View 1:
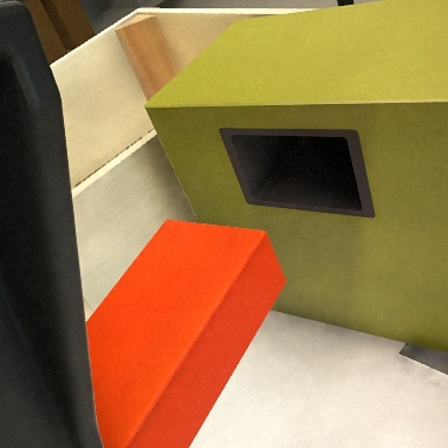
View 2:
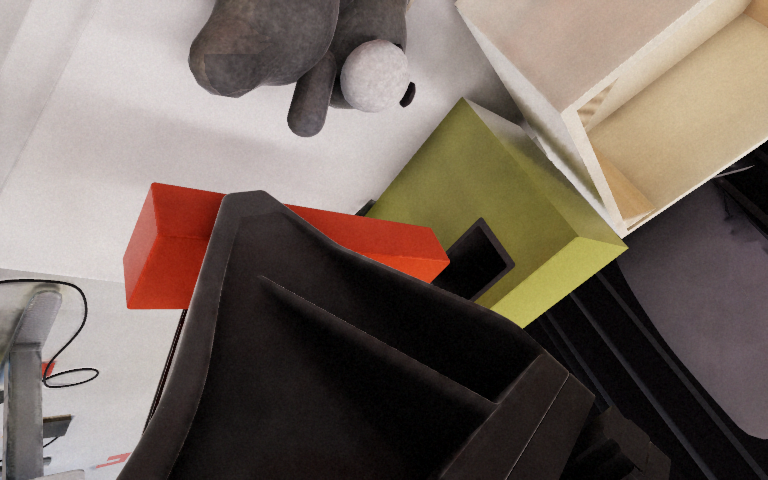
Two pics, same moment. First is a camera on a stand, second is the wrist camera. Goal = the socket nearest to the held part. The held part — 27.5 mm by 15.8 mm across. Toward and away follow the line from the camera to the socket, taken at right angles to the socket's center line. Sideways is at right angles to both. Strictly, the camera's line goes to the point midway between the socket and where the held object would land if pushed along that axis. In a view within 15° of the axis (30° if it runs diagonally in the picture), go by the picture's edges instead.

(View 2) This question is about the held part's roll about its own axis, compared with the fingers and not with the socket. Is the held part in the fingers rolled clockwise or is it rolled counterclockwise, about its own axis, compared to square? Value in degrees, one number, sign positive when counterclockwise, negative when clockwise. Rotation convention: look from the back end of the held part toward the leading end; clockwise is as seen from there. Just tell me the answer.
-7
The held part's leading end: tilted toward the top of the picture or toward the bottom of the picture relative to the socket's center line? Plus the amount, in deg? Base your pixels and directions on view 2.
0 degrees
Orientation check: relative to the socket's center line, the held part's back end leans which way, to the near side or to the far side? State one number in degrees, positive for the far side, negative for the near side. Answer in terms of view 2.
+3
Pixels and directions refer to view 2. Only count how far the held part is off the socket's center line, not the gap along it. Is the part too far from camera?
No
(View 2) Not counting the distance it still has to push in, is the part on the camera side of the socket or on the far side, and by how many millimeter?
On the camera side, 2 mm.
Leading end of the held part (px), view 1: (225, 249)
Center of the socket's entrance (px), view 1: (294, 171)
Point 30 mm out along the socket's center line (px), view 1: (232, 251)
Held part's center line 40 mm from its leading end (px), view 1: (125, 395)
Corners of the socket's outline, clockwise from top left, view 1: (229, 134), (346, 137), (362, 211), (253, 199)
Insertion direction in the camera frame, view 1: [0.54, -0.70, 0.48]
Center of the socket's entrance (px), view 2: (464, 270)
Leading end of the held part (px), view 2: (417, 268)
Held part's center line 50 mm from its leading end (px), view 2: (294, 259)
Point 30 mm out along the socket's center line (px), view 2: (416, 267)
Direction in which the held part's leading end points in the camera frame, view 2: [0.75, 0.09, 0.65]
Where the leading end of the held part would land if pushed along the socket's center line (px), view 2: (468, 272)
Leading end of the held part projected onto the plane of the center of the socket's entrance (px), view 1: (290, 167)
